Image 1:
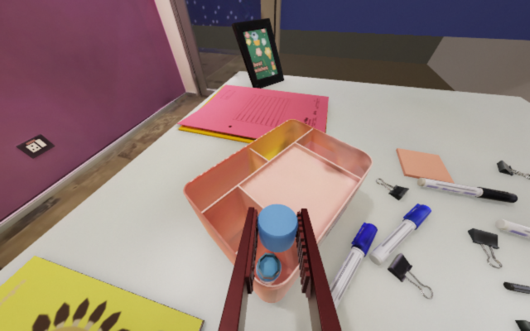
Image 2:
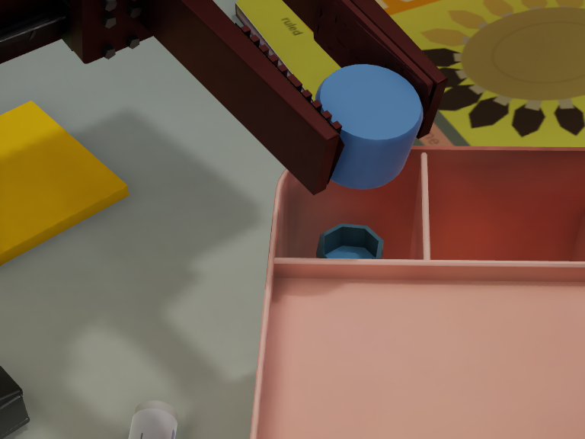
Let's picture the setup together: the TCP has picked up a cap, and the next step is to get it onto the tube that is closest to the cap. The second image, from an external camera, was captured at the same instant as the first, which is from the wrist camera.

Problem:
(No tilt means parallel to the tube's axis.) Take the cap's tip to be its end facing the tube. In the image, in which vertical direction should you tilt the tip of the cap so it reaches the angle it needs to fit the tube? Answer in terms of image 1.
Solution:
Up
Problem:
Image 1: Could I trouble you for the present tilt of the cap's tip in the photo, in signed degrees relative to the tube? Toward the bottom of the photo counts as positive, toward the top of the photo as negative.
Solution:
+12°
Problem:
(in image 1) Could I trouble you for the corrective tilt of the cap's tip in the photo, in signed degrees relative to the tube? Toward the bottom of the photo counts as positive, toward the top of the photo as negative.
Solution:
-12°
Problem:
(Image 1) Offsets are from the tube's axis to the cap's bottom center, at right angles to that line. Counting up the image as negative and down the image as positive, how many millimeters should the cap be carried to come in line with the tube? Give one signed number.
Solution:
+8.2 mm
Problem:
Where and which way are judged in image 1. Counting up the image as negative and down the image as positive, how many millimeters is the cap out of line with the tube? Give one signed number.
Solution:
-8.2 mm
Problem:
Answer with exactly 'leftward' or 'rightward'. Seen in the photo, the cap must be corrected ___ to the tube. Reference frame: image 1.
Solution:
leftward
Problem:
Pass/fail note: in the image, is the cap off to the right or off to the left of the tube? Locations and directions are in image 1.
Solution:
Off to the right
